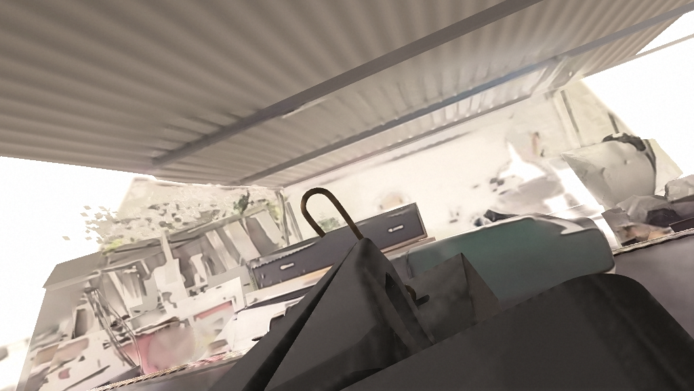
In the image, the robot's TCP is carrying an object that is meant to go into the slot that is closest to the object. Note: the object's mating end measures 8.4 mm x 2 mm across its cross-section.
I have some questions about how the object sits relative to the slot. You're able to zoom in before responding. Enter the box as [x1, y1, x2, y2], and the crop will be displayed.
[340, 260, 440, 360]
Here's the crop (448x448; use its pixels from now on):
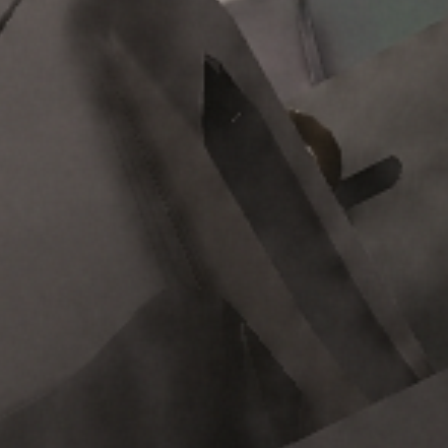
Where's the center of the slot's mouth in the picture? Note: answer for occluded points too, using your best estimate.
[344, 194]
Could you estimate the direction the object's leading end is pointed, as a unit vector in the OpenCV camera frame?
[0.61, 0.79, 0.08]
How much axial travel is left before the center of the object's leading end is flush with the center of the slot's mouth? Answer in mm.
0.4 mm
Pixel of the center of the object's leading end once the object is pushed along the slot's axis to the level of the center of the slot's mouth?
[322, 213]
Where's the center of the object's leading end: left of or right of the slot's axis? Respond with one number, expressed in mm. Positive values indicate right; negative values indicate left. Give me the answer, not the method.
-2.1
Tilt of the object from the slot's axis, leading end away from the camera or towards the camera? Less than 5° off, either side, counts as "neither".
Towards
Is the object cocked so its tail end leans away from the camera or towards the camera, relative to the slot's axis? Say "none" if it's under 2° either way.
Away
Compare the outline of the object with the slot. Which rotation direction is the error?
Counterclockwise
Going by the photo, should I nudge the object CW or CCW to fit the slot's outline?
Nudge it 17.5° CW.
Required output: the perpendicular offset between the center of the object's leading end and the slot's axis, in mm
2.1 mm
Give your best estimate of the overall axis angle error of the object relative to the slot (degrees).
11.0°
